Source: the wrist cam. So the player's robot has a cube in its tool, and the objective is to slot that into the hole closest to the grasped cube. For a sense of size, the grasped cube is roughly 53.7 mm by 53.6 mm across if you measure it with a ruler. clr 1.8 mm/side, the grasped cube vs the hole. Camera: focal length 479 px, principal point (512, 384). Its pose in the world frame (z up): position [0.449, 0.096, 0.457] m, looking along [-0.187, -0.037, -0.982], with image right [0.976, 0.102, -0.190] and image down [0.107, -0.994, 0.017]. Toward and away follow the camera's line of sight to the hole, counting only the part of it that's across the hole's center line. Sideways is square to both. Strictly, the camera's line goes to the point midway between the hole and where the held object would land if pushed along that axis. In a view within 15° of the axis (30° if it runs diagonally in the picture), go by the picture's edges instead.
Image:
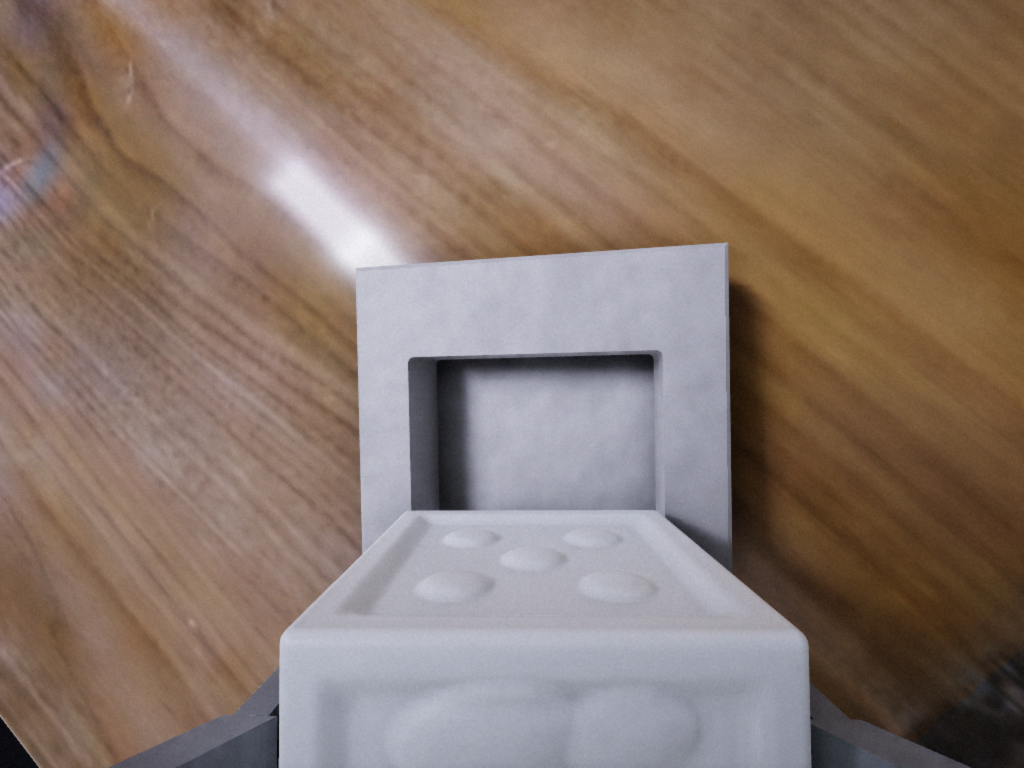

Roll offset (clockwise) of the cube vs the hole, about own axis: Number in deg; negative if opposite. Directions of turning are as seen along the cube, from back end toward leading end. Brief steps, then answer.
Across its leading end, its midline runs from (404, 638) to (660, 638)
Matched to the hole, that would run from (404, 639) to (660, 637)
So it's rolled about 1° clockwise
Answer: +1

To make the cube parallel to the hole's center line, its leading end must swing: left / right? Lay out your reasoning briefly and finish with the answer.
Leading end at (531, 638)
30 mm back along its center line: (536, 741)
If it were straight, that would be at (501, 747)
The difference has a component of 30.3 px right
At about 7.09 px/mm, that's 30.3 / 7.09 = 4.3 mm
Its back end leans asin(4.3 / 30) = 8° that way, so its leading end points left
Answer: Right

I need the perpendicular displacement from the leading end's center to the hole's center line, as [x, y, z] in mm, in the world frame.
[-4.5, 30.9, 0.0]

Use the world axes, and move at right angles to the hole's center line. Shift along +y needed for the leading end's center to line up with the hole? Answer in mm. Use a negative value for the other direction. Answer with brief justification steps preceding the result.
Move right ≈ -12.5 mm, along [0.96, -0.27, 0.00]
Move to the far side ≈ -28.6 mm, along [-0.27, -0.96, 0.00]
y: -12.5 × -0.27 + -28.6 × -0.96 = 30.8 mm
Answer: +30.8

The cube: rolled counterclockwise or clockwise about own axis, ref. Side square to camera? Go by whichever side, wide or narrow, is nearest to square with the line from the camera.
Clockwise

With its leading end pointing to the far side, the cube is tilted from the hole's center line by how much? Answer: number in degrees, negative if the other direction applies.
+6

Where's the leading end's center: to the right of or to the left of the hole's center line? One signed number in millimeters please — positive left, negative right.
-12.5

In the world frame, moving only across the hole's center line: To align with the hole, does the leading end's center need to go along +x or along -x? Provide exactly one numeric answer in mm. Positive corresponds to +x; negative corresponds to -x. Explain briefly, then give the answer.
Move right ≈ -12.5 mm, along [0.96, -0.27, 0.00]
Move to the far side ≈ -28.6 mm, along [-0.27, -0.96, 0.00]
x: -12.5 × 0.96 + -28.6 × -0.27 = -4.3 mm
Answer: -4.3

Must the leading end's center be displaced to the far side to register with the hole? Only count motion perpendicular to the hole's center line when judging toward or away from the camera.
No

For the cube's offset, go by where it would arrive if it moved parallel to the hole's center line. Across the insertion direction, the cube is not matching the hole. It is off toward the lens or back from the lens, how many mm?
Back from the lens, 28.6 mm.
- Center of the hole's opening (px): (531, 482)
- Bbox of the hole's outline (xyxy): [407, 349, 666, 619]
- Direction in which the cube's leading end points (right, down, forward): [0.02, 0.03, 1.00]
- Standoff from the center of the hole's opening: 7.2 mm
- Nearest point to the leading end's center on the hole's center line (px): (525, 489)
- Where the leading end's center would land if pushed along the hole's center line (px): (536, 621)
